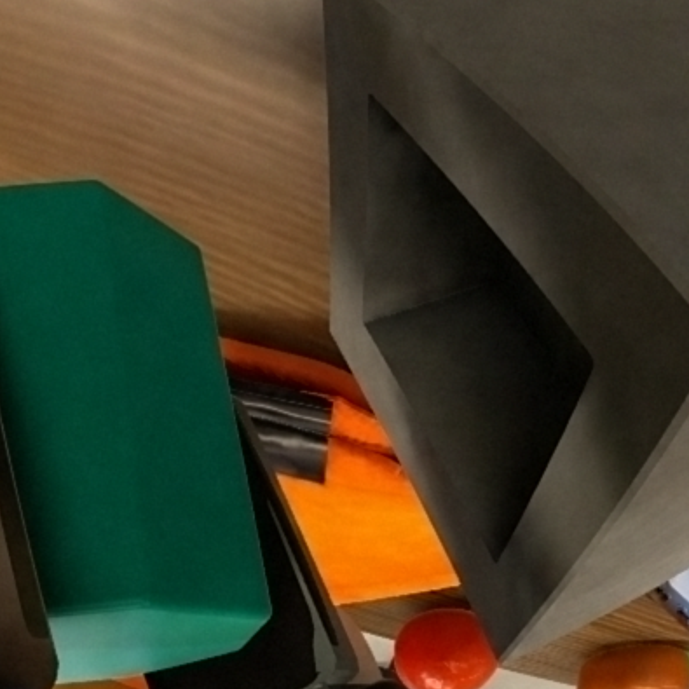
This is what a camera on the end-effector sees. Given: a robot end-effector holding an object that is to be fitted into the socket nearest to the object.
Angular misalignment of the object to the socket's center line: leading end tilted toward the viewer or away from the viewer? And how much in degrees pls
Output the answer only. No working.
6° away
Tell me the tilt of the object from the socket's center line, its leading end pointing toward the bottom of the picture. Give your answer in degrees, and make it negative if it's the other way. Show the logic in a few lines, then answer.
Leading end at (223, 443)
20 mm back along its center line: (26, 461)
If it were straight, that would be at (36, 501)
The difference has a component of 41.4 px toward the top of the picture
At about 9.88 px/mm, that's 41.4 / 9.88 = 4.2 mm
Its back end leans asin(4.2 / 20) = 12° that way, so its leading end points toward the bottom of the picture
Answer: 12
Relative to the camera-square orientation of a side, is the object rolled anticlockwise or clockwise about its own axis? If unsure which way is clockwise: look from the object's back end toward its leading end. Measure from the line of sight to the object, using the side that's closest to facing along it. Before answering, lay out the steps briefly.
Across its leading end, its midline runs from (193, 287) to (257, 635)
Square to the camera, that would run from (203, 253) to (240, 634)
So it's rolled about 24° anticlockwise
Answer: anticlockwise
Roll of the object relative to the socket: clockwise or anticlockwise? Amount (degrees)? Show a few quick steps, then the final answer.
Across its leading end, its midline runs from (193, 287) to (257, 635)
Matched to the socket, that would run from (191, 306) to (263, 625)
So it's rolled about 10° clockwise
Answer: 10° clockwise
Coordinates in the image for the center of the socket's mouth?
(444, 334)
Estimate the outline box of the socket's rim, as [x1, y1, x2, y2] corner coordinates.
[361, 90, 595, 565]
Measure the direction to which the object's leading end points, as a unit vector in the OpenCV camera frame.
[0.99, -0.08, 0.12]
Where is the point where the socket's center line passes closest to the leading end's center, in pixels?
(212, 410)
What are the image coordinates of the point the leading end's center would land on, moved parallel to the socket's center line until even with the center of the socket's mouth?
(455, 366)
